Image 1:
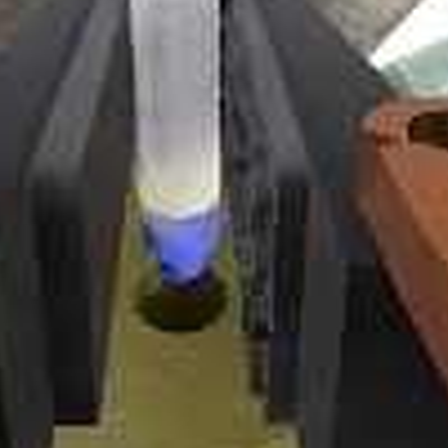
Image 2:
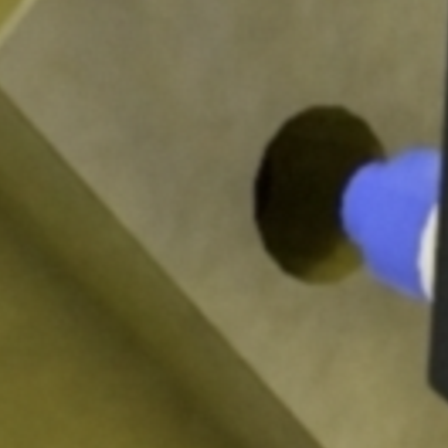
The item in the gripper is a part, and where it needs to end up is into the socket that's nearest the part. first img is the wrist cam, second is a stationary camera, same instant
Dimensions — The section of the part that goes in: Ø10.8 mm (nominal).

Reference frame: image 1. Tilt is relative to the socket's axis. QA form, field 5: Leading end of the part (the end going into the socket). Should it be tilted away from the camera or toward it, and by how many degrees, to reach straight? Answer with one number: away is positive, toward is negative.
8°
